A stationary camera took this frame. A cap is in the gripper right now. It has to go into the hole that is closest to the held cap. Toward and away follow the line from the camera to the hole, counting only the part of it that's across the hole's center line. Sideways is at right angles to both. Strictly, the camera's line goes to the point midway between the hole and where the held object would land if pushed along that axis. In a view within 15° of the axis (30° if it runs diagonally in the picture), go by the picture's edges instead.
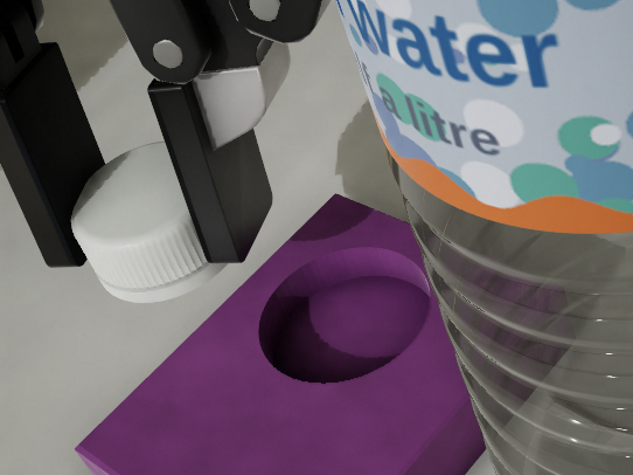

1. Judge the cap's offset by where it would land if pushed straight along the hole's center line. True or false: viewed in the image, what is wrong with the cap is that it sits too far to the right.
False
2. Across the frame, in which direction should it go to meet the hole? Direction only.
right
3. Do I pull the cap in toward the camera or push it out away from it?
Pull it in toward the camera, 12.0 mm.
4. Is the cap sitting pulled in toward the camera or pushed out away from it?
Pushed out away from the camera, 12.0 mm.
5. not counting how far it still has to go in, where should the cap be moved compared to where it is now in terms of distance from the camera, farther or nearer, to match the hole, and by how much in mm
nearer, 12.0 mm
